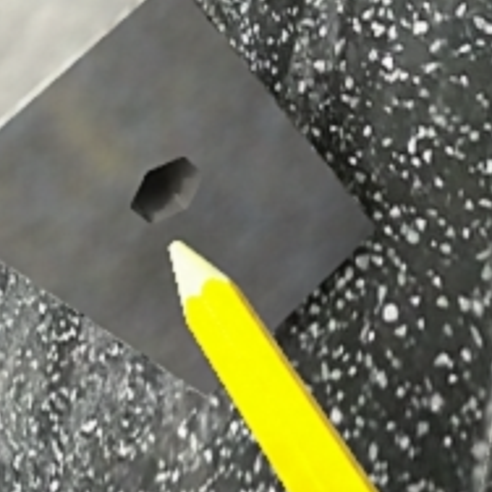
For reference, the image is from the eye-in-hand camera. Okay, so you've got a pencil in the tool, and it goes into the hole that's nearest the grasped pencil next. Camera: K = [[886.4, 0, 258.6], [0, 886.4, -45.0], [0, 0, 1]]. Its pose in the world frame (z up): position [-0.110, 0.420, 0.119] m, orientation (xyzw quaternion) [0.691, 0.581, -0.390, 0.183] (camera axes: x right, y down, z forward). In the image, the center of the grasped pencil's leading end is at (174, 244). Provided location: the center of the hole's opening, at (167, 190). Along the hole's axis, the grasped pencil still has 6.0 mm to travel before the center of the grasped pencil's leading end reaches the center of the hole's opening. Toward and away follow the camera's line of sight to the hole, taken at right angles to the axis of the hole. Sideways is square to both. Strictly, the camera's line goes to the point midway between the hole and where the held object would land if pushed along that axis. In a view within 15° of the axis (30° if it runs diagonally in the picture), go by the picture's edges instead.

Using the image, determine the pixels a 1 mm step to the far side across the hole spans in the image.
5.0

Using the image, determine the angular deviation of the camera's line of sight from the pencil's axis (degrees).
50°

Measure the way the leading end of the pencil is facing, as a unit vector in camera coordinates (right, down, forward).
[-0.50, -0.41, 0.76]

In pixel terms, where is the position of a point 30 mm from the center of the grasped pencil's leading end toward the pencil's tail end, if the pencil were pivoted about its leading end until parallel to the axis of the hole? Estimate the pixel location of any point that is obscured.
(302, 429)

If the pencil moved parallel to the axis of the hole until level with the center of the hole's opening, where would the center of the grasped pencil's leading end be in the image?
(154, 215)

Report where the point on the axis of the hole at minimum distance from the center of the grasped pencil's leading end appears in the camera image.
(188, 218)

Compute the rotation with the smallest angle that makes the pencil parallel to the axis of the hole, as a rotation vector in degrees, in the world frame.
[-1, 1, 1]

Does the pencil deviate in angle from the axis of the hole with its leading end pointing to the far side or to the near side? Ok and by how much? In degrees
Far side, 1°

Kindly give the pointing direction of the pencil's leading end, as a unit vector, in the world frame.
[-0.65, -0.76, -0.03]

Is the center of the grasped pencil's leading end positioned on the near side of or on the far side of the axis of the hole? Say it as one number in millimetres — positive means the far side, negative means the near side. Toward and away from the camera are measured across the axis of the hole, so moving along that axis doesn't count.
2.5

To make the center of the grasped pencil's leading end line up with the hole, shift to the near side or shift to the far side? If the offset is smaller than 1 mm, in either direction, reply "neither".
Near side
